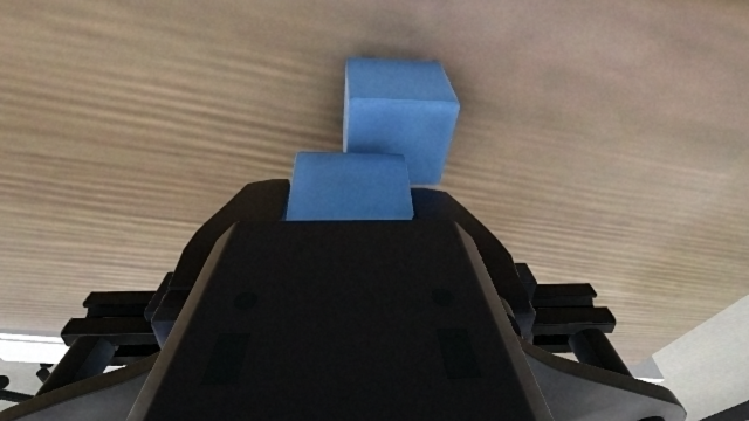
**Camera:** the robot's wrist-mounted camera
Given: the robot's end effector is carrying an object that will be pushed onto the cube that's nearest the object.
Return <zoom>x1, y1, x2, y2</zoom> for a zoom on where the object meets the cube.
<zoom>160, 30, 530, 400</zoom>
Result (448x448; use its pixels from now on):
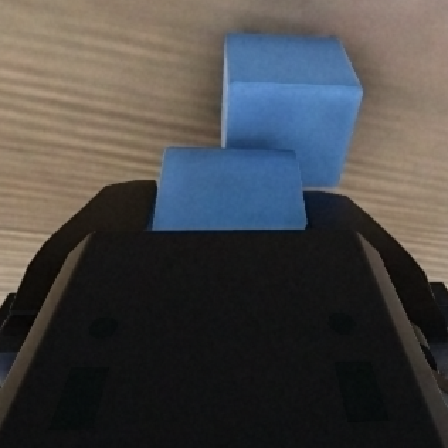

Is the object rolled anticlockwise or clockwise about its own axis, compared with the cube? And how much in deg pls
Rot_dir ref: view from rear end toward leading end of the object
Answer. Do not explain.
0°

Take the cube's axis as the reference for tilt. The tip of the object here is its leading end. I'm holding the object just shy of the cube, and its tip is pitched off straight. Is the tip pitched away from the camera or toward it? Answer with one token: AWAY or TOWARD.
TOWARD

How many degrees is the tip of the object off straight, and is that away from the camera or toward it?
2°, toward the camera

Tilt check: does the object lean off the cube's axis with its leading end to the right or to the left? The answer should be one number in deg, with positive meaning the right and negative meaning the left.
1

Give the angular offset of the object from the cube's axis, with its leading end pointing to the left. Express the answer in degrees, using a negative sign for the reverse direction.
-1

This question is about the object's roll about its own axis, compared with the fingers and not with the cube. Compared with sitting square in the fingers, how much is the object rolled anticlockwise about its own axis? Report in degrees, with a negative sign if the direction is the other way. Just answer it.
-3

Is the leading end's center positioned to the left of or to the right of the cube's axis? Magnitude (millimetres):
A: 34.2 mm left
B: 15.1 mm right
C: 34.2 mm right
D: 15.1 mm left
D

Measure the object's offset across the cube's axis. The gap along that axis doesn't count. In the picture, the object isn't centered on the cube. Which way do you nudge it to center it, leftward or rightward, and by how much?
Rightward, 15.1 mm

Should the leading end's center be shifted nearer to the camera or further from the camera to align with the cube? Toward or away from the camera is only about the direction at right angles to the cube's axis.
nearer

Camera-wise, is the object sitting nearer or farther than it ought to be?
farther

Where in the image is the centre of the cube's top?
(288, 143)

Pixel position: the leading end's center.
(229, 193)

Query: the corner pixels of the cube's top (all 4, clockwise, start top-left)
(227, 83), (365, 90), (338, 191), (223, 188)

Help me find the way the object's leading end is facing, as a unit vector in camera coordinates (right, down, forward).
[-0.05, -0.74, 0.67]

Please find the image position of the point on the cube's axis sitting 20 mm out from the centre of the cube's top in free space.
(299, 202)

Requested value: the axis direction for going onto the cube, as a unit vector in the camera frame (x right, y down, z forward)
[-0.06, -0.71, 0.70]

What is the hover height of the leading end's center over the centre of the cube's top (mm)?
4.3 mm

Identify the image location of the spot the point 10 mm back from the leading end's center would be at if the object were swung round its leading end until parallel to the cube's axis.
(230, 223)

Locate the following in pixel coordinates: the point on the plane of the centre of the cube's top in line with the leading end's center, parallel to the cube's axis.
(229, 181)
